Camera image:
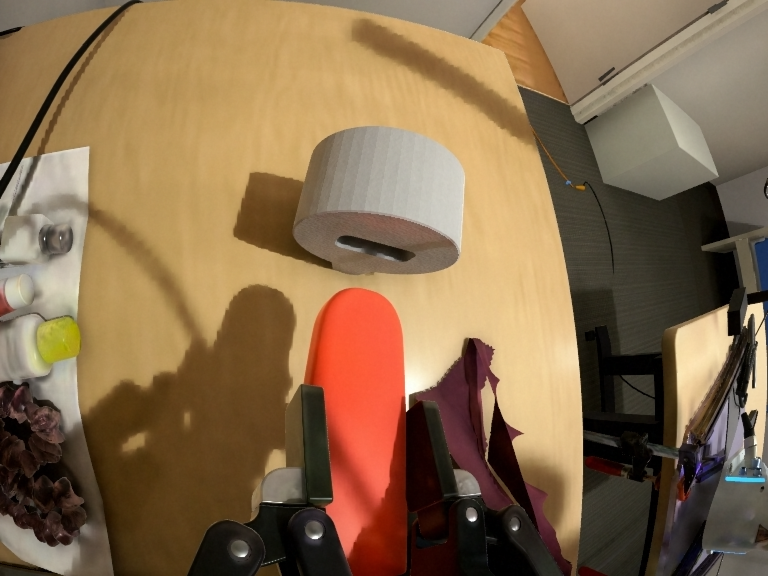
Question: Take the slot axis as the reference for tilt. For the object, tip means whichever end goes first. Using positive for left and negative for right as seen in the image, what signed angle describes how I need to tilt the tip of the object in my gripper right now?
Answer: -5°
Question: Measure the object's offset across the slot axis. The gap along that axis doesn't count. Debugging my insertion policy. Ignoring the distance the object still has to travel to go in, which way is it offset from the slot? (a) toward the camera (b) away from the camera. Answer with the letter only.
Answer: a
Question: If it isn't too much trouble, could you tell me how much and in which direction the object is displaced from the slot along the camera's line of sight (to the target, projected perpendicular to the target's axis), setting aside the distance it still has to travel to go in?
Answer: 17 mm toward the camera
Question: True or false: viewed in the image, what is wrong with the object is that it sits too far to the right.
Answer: False
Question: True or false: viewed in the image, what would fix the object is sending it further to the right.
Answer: True
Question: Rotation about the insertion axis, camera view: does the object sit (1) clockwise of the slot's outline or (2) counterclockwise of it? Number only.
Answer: 1
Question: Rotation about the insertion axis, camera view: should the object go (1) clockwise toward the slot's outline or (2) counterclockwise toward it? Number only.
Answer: 2
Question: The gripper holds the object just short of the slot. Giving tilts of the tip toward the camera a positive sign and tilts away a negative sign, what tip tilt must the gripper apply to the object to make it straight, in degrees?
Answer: +13°
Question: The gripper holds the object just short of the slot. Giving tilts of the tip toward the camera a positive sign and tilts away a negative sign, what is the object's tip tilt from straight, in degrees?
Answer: -13°
